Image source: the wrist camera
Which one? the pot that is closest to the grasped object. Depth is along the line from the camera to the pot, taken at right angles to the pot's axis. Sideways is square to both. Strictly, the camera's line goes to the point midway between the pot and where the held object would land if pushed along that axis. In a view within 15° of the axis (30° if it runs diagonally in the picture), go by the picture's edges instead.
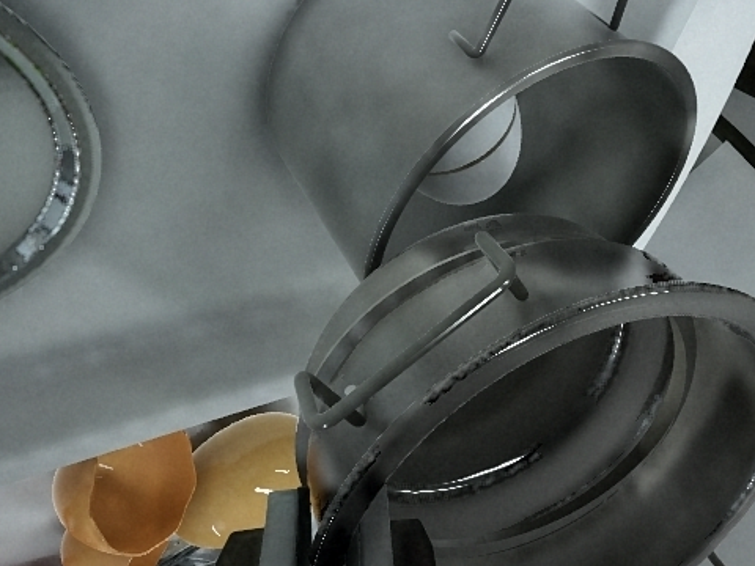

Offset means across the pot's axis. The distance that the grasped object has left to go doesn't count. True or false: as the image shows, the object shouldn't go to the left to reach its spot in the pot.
True

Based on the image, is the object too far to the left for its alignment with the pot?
Yes

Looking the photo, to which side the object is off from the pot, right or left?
Left

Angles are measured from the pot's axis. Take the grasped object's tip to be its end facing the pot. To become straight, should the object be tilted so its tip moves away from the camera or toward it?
It should be tilted so its tip moves toward the camera.

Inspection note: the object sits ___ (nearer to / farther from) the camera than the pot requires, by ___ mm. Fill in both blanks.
Farther from, 1.7 mm

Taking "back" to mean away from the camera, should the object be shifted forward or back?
forward

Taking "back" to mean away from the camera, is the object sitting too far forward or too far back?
too far back
